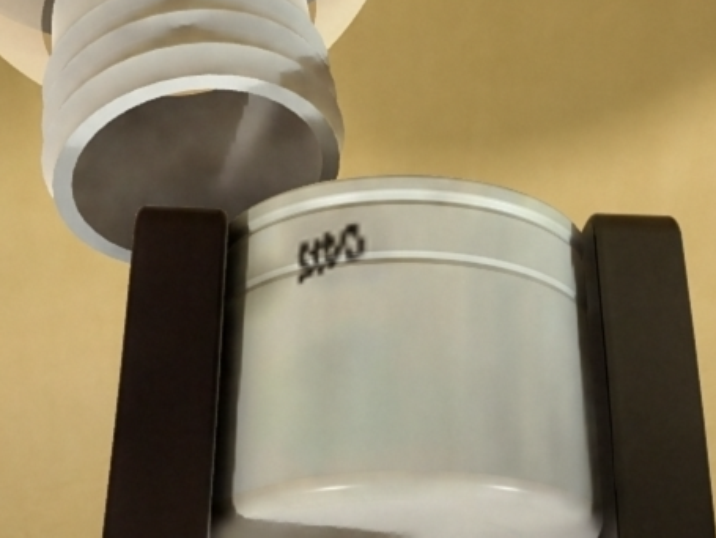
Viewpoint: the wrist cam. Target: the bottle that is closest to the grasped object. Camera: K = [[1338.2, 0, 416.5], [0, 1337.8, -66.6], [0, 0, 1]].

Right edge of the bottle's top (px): (340, 149)
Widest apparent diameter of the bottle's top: 292 px
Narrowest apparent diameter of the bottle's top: 192 px
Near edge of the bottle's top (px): (174, 77)
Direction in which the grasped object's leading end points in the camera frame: [-0.01, -0.79, 0.61]
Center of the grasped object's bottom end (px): (400, 258)
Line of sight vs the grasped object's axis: 66 deg
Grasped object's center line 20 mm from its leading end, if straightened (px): (453, 470)
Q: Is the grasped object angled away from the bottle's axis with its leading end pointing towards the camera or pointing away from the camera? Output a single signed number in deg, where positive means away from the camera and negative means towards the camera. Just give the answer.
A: -13
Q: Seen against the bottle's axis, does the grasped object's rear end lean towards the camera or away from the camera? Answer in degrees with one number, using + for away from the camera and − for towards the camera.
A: 13
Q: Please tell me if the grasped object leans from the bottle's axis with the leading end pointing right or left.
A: Right
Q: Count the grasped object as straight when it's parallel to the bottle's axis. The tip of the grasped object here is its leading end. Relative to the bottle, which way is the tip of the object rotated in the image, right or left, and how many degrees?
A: Right, 12 degrees
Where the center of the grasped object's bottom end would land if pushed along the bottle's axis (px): (381, 179)
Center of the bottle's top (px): (199, 178)
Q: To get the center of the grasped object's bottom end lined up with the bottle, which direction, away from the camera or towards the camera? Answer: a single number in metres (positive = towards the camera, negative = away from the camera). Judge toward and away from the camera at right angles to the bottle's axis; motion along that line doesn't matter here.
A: 0.005
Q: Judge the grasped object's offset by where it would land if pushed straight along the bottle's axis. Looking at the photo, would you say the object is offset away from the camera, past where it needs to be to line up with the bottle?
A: Yes
